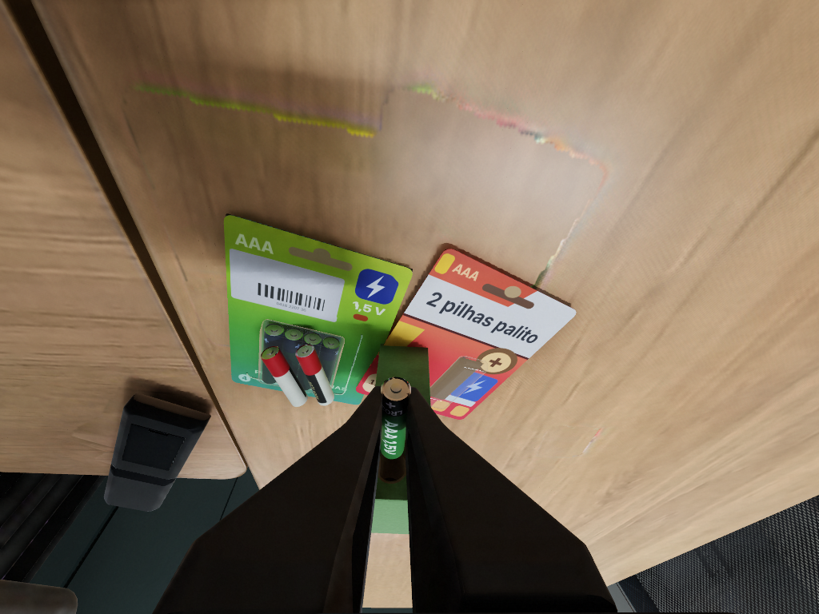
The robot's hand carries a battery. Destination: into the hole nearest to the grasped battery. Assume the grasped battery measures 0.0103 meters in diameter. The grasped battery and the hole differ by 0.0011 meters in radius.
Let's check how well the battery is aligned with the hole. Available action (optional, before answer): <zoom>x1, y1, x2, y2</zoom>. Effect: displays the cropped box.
<zoom>320, 380, 440, 500</zoom>
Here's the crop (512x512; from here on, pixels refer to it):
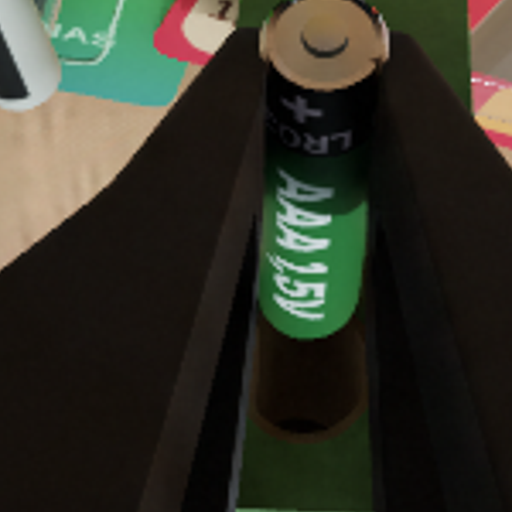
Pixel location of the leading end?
[308, 289]
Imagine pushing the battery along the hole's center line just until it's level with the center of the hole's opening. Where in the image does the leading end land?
[307, 301]
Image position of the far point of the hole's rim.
[310, 303]
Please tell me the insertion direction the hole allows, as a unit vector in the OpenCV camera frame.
[-0.08, 0.78, 0.62]
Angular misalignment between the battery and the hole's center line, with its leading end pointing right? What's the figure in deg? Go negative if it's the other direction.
0
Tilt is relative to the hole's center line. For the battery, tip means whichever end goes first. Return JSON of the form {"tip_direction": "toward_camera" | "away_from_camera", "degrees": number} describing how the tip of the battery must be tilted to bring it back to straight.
{"tip_direction": "toward_camera", "degrees": 2}
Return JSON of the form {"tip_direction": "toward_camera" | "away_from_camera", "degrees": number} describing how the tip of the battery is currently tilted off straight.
{"tip_direction": "away_from_camera", "degrees": 2}
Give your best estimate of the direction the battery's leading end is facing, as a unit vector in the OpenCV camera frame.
[-0.07, 0.76, 0.65]
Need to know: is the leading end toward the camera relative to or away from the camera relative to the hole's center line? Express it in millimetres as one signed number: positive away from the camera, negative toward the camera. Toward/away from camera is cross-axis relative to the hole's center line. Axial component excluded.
6.4
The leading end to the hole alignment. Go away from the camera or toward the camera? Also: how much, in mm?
toward, 6.4 mm
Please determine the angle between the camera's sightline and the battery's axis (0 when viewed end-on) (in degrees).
25°
